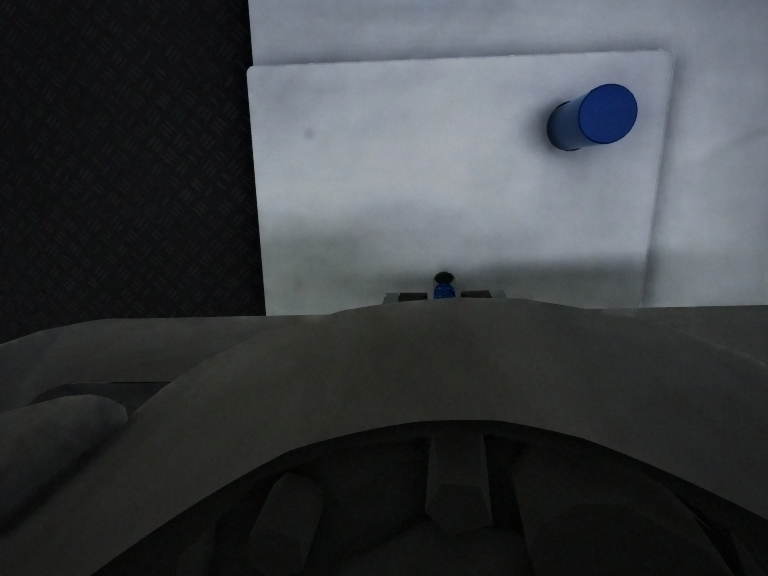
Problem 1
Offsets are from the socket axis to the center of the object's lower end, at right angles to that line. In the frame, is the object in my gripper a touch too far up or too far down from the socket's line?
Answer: down
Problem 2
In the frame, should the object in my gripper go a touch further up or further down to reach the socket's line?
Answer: up
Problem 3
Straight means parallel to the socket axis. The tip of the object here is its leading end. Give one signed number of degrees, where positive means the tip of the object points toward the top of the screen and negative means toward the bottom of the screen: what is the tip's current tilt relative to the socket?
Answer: 11
